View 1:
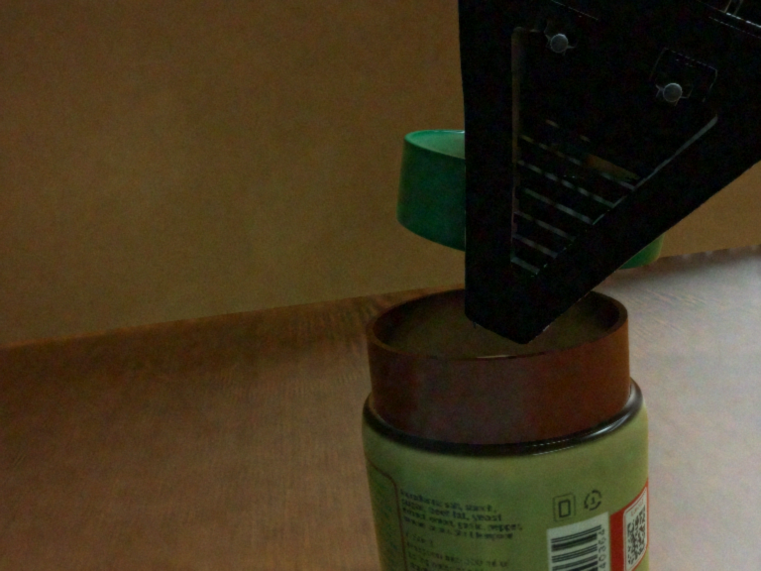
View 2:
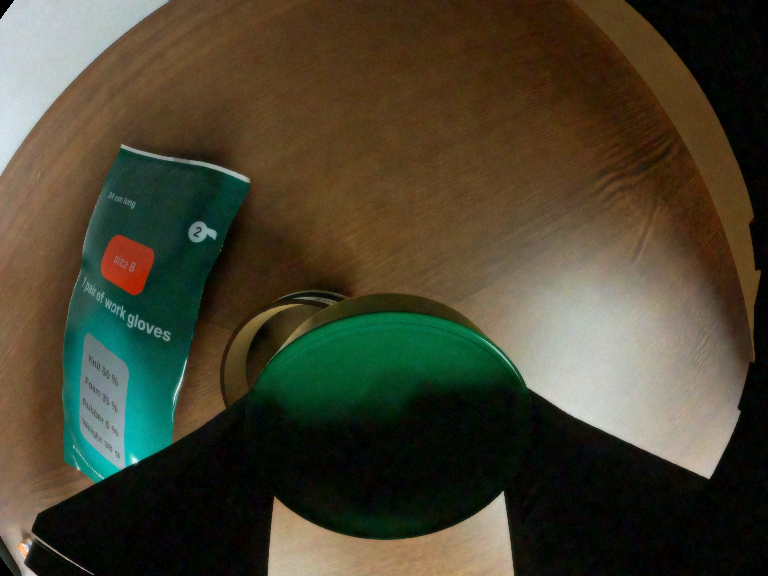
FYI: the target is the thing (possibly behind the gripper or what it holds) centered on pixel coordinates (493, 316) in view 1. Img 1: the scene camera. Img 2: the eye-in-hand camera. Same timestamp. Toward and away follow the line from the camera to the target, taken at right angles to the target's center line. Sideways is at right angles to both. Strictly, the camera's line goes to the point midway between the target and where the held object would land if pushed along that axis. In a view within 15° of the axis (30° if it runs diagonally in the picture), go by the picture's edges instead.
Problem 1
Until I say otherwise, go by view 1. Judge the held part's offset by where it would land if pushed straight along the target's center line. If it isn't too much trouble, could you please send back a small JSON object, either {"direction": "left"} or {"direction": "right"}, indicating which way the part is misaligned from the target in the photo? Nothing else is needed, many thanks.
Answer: {"direction": "right"}
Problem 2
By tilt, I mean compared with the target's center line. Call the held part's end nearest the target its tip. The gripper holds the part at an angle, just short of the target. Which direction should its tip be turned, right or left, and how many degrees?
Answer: Right, 13 degrees
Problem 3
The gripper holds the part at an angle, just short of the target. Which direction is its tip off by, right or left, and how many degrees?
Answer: Left, 13 degrees
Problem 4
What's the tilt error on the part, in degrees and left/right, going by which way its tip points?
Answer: 13° left
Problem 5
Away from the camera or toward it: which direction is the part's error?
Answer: Away from the camera.
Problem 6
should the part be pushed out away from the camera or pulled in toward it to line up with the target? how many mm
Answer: pulled in toward the camera, 26.7 mm
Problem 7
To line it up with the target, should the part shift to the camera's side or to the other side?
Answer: the camera's side
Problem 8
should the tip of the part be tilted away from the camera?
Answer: no
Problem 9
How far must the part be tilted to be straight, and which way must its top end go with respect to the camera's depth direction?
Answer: 3 degrees, top end away from the camera
